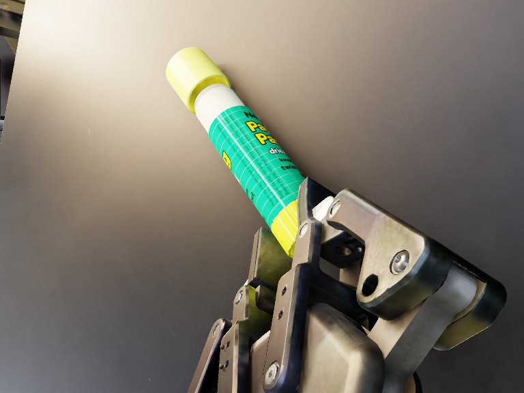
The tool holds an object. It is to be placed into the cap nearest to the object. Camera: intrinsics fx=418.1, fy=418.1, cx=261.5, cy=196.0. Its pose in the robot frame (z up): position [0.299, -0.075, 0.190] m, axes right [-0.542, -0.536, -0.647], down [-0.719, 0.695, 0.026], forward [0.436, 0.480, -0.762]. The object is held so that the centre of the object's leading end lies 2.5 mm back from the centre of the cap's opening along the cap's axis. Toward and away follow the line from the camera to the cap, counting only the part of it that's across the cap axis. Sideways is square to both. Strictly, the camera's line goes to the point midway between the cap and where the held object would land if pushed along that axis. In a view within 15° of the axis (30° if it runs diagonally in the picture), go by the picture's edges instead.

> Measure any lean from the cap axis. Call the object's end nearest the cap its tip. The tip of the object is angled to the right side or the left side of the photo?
It is angled to the right side.
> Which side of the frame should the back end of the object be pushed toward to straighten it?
Right
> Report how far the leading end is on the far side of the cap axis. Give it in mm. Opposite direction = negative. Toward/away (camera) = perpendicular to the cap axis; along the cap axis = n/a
+2
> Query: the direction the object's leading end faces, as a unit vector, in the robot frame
[1.00, 0.00, -0.05]
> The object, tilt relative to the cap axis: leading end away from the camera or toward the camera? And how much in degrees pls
Away, 3°
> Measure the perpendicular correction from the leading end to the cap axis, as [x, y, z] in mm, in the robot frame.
[0.0, -1.2, 1.5]
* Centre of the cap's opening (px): (209, 95)
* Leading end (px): (212, 100)
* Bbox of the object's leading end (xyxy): [193, 83, 230, 116]
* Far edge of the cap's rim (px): (218, 107)
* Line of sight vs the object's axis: 47°
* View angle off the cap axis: 49°
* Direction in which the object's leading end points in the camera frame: [-0.51, -0.72, 0.47]
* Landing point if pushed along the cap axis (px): (210, 97)
